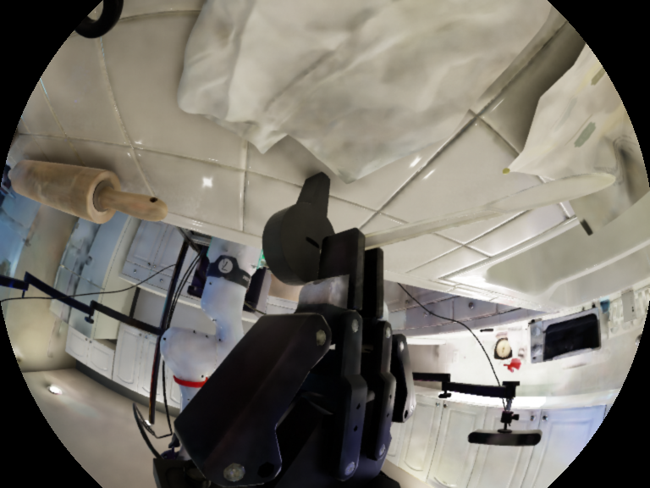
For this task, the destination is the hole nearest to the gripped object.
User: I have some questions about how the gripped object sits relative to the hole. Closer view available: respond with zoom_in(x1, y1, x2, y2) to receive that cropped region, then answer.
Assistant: zoom_in(280, 200, 400, 320)
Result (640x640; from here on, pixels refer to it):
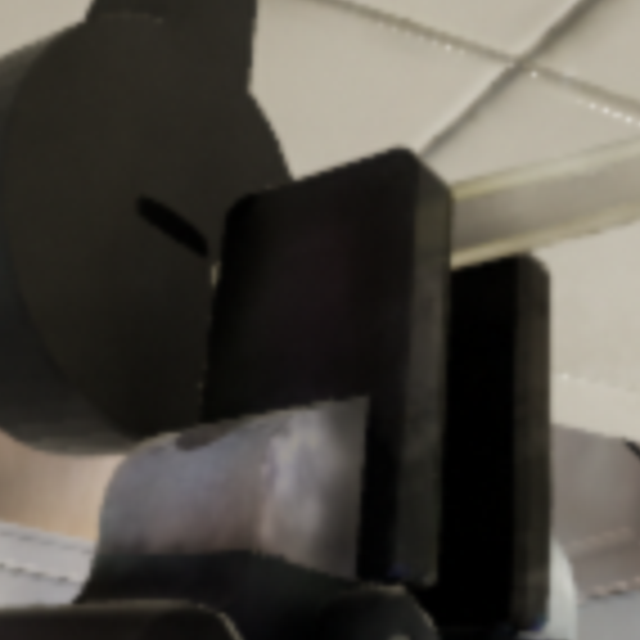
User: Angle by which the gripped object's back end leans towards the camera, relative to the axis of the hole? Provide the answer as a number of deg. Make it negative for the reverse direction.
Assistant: 0
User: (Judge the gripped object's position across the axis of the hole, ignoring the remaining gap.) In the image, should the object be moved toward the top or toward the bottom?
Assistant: Top
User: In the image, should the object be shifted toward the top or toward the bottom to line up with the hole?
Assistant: Toward the top
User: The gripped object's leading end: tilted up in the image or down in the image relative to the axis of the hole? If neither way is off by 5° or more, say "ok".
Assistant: ok
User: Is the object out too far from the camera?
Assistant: Yes
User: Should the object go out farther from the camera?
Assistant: No
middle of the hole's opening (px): (174, 225)
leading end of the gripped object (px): (217, 283)
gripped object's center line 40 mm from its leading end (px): (557, 202)
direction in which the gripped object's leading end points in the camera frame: [-0.76, 0.20, 0.62]
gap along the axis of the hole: 2.2 mm
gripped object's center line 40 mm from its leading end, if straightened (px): (560, 214)
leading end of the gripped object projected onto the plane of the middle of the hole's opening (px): (202, 286)
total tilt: 1°
